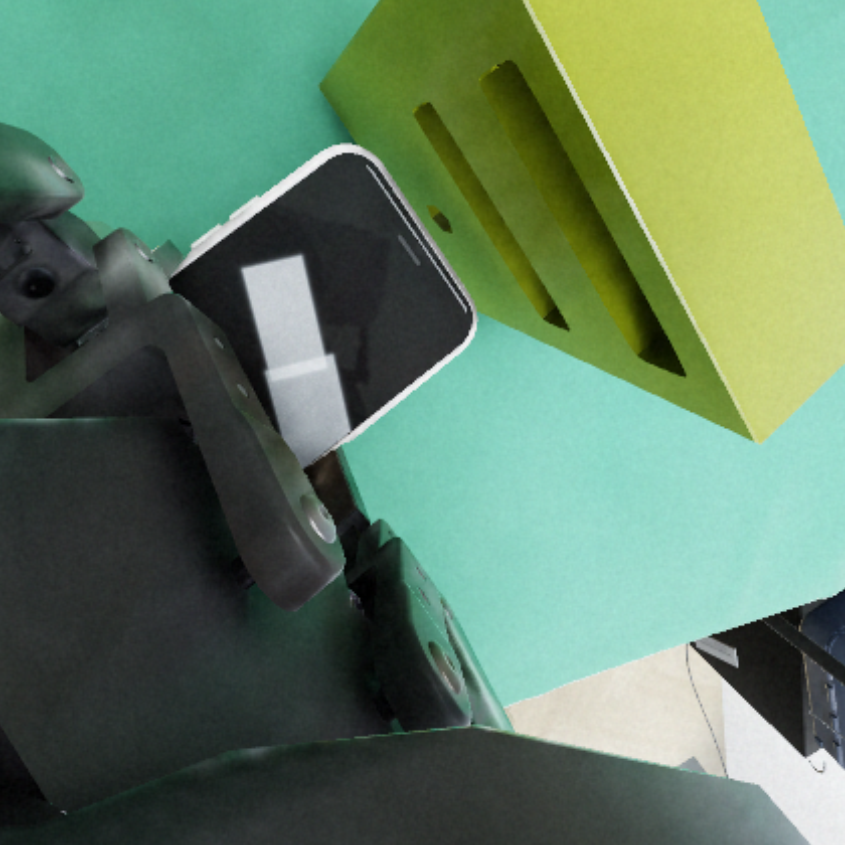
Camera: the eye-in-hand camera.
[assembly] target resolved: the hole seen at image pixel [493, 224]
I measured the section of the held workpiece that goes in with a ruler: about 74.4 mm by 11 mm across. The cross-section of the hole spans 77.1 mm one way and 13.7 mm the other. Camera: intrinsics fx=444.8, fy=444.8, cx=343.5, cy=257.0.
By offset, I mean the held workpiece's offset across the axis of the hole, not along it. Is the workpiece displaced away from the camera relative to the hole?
Yes

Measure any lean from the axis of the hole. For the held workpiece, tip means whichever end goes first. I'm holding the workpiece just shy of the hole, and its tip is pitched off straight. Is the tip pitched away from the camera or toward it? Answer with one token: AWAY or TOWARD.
TOWARD

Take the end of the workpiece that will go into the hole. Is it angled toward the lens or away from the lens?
Toward the lens

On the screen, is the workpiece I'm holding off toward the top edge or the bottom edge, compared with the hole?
top

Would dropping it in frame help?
Yes

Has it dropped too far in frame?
No
